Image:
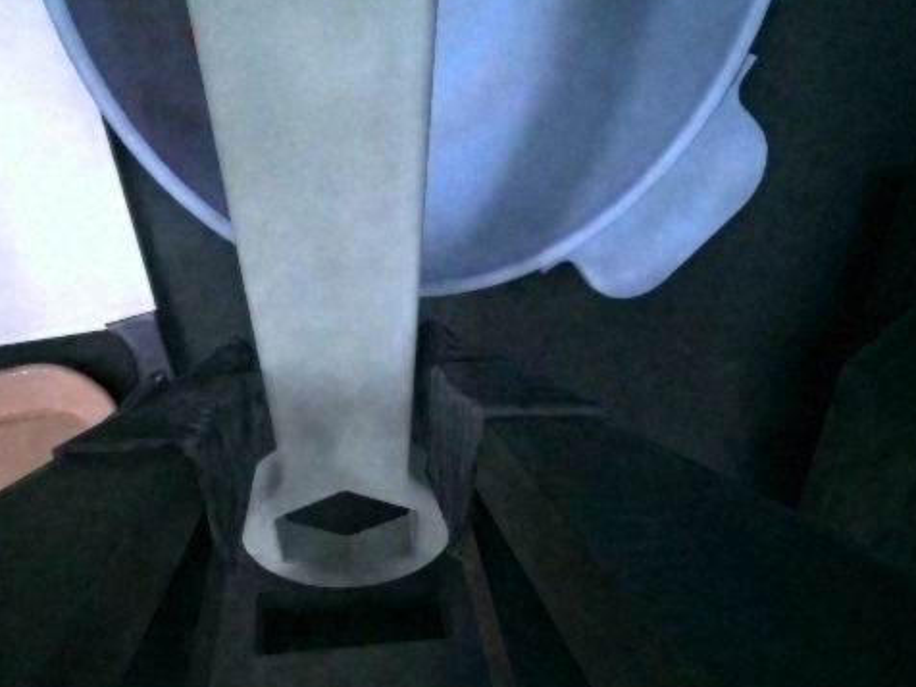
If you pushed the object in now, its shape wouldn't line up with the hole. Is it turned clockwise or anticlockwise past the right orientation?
It's turned clockwise past it.
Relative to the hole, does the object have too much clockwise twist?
Yes.
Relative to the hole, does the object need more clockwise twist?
No.
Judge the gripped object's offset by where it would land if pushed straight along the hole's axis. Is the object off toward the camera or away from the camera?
away from the camera
